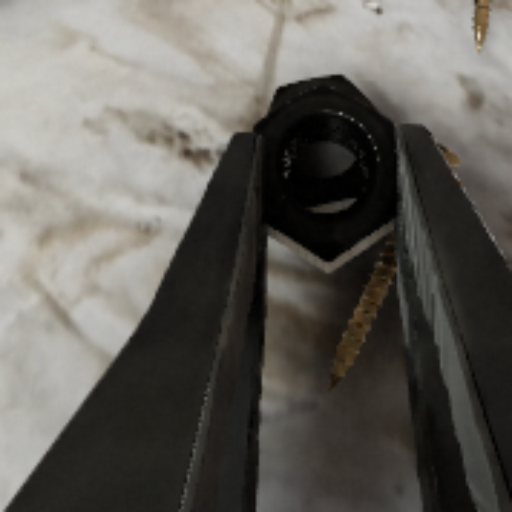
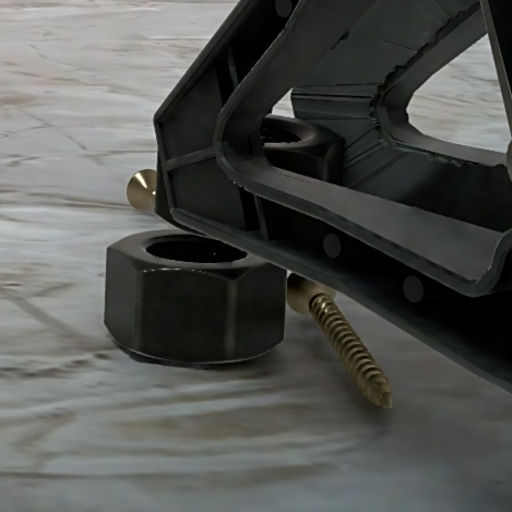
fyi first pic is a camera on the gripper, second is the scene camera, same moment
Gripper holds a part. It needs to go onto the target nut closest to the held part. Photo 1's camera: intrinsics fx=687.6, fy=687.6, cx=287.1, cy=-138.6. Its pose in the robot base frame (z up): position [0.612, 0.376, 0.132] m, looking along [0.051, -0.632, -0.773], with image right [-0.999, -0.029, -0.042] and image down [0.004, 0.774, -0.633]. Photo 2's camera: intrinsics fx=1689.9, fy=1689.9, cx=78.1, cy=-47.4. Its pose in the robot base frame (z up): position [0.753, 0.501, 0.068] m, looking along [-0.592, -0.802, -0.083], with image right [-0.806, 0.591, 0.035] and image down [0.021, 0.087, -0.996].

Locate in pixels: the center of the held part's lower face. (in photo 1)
[325, 184]
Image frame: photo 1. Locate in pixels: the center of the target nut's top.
[322, 136]
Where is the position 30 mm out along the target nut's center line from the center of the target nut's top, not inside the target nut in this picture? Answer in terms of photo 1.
[321, 64]
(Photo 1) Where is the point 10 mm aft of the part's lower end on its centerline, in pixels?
[325, 168]
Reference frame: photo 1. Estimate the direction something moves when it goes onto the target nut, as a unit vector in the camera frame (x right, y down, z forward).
[0.04, 0.63, 0.77]
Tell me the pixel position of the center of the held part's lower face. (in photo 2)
[247, 222]
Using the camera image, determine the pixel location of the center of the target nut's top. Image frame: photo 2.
[196, 247]
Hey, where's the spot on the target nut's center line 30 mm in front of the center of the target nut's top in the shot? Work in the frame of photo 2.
[206, 16]
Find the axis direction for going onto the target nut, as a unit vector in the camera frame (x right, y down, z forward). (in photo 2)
[-0.03, 1.00, 0.08]
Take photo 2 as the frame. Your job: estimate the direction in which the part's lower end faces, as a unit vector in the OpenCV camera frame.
[-0.05, 0.99, 0.11]
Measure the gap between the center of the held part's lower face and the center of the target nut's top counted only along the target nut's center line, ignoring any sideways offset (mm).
5.2 mm
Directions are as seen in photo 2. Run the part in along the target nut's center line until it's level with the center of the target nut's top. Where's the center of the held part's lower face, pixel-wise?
[245, 263]
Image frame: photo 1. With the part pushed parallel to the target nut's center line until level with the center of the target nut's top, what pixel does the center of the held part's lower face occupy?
[325, 193]
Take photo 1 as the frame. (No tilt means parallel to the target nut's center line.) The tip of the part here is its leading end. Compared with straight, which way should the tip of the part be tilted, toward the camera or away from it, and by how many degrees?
Toward the camera, 2°
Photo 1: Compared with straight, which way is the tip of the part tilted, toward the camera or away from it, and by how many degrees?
Away from the camera, 2°
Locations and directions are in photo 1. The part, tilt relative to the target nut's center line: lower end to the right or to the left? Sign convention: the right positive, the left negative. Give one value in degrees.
0
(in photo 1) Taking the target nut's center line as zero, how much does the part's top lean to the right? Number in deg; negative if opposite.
0
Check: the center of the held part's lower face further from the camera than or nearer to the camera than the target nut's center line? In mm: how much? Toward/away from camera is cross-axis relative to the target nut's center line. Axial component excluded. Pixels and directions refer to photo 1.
nearer, 8.8 mm
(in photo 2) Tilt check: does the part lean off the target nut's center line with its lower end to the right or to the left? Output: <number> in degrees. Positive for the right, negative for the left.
-1
